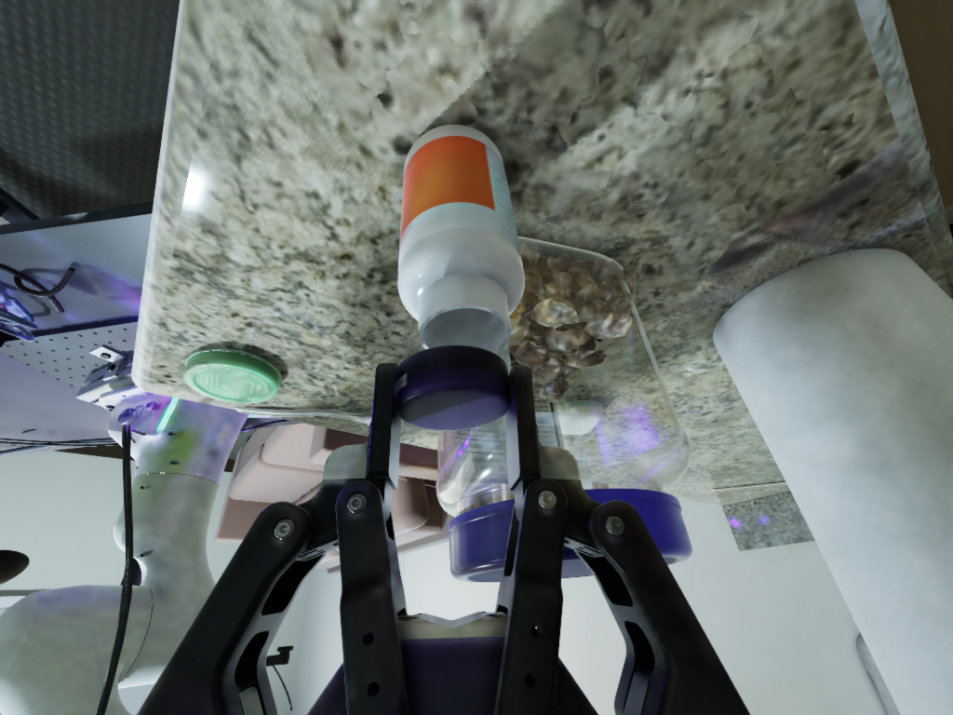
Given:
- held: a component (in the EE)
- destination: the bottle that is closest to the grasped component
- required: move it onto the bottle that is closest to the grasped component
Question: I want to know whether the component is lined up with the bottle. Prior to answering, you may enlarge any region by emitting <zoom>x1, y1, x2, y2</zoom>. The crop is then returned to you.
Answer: <zoom>340, 260, 530, 450</zoom>
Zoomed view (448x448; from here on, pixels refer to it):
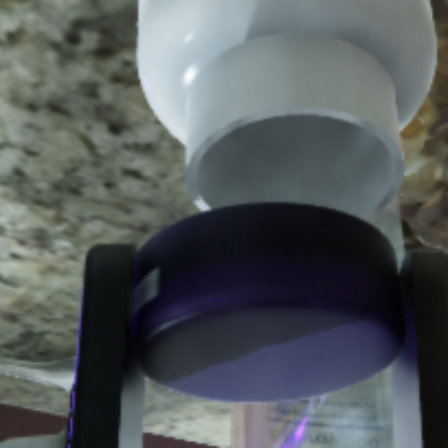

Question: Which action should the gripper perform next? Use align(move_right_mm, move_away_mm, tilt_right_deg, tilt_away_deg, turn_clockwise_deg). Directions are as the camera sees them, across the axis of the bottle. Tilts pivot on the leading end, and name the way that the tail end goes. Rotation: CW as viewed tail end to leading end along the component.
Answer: align(5.3, -5.2, 0, -3, 0)
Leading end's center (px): [265, 268]
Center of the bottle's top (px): [296, 179]
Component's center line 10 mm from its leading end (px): [268, 328]
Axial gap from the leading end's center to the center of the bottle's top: 12.7 mm
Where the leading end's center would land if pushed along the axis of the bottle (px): [263, 200]
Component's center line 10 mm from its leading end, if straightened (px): [267, 327]
